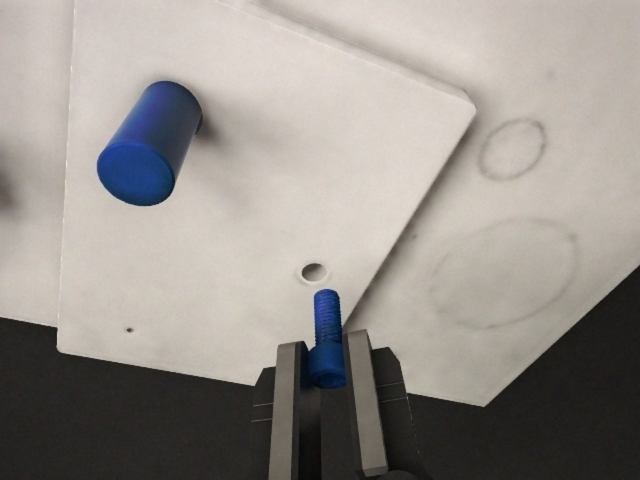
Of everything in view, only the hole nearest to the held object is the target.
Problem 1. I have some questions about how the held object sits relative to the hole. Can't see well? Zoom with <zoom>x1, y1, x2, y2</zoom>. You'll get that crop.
<zoom>220, 180, 450, 410</zoom>
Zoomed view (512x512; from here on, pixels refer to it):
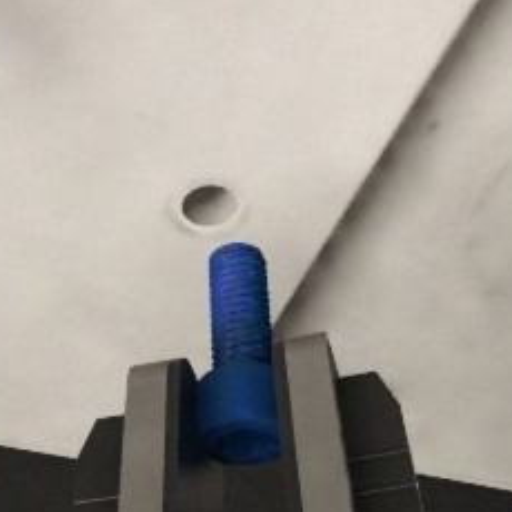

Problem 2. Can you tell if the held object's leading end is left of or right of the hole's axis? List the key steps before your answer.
Leading end at [237, 259], hole at [209, 207]
Gap along the axis ≈ 20.2 mm
Pushed straight in, it lands at [228, 167]
Its miss has a component of 21.9 px right
Scale that way ≈ 6.2 px/mm
Offset = 21.9 / 6.2 = 3.5 mm
So: Right

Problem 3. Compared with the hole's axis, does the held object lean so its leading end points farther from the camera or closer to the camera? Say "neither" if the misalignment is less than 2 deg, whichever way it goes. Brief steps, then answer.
If it were straight, the held object would be seen about 46° from end-on
It's seen about 54° from end-on
Its tail end leans 54 - 46 = 8° farther from the camera, so its leading end points closer to the camera
So: Closer

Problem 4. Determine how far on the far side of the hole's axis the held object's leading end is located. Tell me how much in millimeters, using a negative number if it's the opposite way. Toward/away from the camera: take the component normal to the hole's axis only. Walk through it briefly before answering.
Leading end at [237, 259], hole at [209, 207]
Gap along the axis ≈ 20.2 mm
Pushed straight in, it lands at [228, 167]
Its miss has a component of 37.7 px closer to the camera
Scale that way ≈ 4.61 px/mm
Offset = 37.7 / 4.61 = 8.2 mm
So: -8.2
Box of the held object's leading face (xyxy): [208, 242, 265, 276]
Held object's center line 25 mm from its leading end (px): [246, 421]
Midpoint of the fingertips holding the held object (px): [246, 436]
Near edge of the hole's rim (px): [208, 186]
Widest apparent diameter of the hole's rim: 55 px
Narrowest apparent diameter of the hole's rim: 40 px
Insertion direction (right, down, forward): [-0.05, -0.63, 0.78]
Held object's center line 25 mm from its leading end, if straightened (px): [250, 406]
